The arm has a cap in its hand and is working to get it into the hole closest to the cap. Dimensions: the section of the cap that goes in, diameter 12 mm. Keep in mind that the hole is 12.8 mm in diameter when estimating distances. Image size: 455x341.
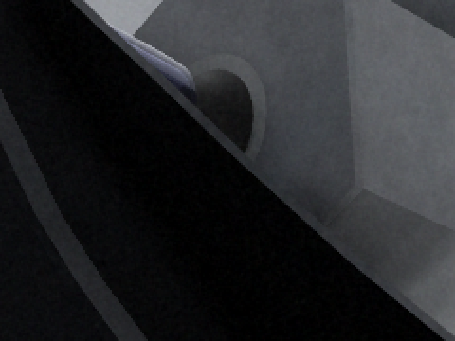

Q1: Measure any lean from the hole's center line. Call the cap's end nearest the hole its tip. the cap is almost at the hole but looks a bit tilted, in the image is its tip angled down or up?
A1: its tip is angled down.

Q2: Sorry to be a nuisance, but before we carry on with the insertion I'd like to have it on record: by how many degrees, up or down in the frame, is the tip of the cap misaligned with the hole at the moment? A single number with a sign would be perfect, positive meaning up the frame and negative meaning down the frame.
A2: -2°

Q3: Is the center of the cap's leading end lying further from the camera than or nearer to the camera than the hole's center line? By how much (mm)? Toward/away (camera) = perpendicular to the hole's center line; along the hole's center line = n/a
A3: further, 3.8 mm
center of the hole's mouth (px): (202, 133)
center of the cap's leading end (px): (150, 118)
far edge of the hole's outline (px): (162, 115)
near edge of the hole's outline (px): (245, 152)
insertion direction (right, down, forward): [0.75, 0.39, 0.53]
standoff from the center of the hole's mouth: 3.3 mm
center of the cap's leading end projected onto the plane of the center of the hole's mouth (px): (175, 129)
